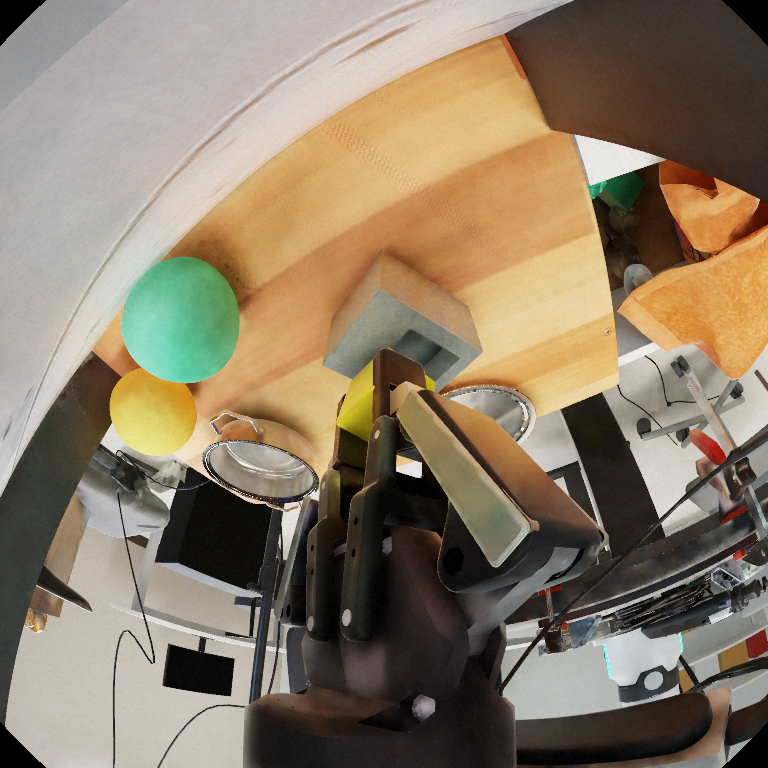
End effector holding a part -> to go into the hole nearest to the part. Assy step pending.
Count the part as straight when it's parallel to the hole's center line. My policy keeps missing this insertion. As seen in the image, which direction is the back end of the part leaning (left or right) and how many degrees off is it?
Left, 9 degrees
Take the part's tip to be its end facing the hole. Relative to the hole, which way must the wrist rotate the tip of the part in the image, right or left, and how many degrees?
Left, 9 degrees
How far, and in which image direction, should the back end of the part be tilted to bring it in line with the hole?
9° to the right
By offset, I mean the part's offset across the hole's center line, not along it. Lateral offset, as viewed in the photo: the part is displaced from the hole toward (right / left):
Left
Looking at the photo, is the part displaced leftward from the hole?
Yes
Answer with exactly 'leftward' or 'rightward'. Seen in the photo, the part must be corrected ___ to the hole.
rightward
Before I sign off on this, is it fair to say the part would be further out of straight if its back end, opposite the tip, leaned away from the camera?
No
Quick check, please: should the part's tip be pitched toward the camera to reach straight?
Yes
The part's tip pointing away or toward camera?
away
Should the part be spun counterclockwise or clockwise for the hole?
Counterclockwise
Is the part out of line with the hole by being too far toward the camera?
No
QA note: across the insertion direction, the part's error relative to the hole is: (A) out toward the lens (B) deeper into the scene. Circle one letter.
B
